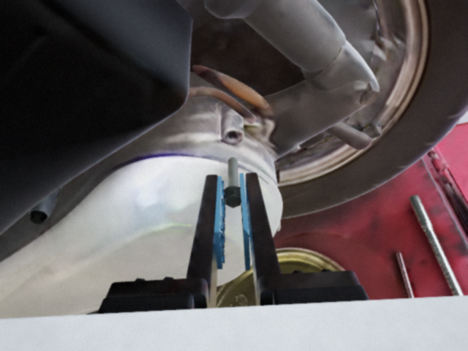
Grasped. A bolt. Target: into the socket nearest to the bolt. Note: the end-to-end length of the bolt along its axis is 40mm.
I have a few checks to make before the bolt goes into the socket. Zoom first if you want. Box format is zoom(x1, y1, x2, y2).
zoom(170, 130, 270, 230)
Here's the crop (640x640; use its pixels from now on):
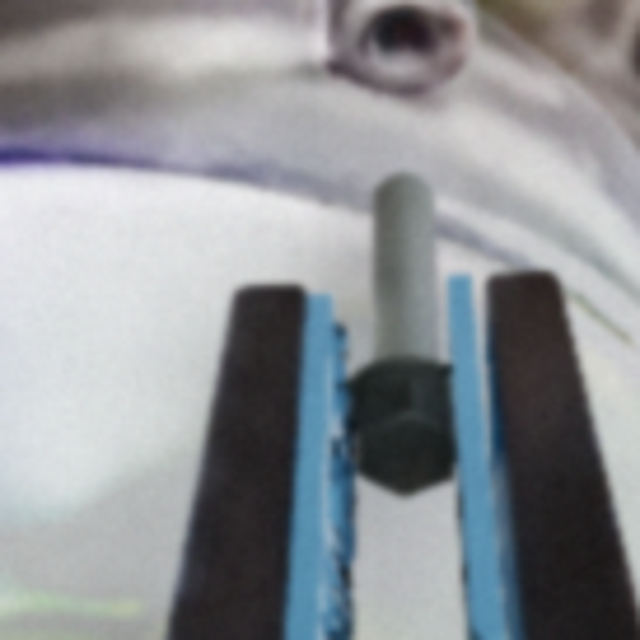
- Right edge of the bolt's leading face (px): [435, 195]
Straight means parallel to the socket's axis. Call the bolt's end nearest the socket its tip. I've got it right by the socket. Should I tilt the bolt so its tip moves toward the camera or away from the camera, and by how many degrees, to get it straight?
Tip toward the camera, 14.2°
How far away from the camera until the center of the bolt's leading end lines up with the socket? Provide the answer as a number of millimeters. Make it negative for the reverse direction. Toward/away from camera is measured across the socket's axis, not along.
-3
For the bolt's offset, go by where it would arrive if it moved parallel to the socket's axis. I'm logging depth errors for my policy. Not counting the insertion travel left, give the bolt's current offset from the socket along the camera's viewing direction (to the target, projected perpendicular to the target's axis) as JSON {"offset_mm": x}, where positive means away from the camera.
{"offset_mm": 3}
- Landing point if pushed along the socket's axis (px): [399, 67]
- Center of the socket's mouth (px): [401, 45]
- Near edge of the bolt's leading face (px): [403, 169]
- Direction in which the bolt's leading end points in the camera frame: [-0.01, -0.57, 0.82]
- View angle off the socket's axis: 42.7°
